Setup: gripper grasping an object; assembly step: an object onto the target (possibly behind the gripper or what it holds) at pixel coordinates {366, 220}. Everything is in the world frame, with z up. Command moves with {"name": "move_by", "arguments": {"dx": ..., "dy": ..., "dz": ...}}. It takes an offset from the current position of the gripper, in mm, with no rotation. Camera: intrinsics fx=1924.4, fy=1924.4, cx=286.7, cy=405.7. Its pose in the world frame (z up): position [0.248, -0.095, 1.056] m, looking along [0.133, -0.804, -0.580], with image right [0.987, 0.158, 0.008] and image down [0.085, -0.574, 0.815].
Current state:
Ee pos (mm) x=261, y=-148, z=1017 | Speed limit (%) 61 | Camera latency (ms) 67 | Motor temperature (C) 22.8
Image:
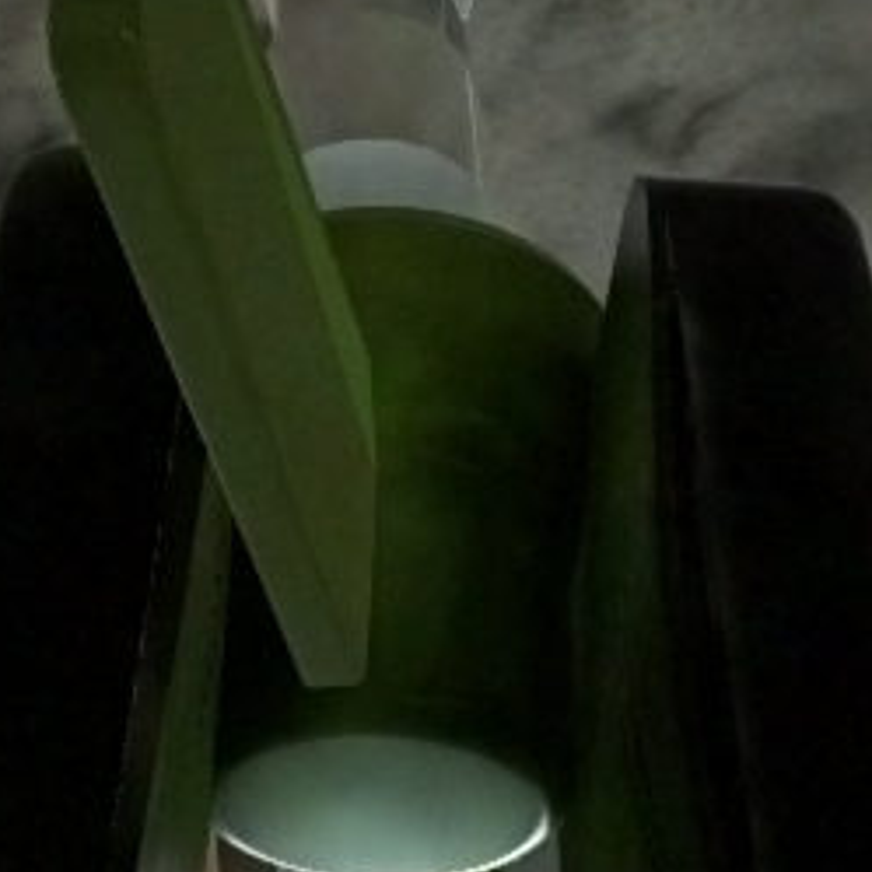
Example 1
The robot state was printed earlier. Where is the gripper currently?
x=261, y=-148, z=1017
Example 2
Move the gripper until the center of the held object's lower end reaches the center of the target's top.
{"name": "move_by", "arguments": {"dx": 0, "dy": -2, "dz": -7}}
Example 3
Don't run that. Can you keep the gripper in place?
{"name": "move_by", "arguments": {"dx": 0, "dy": 0, "dz": 0}}
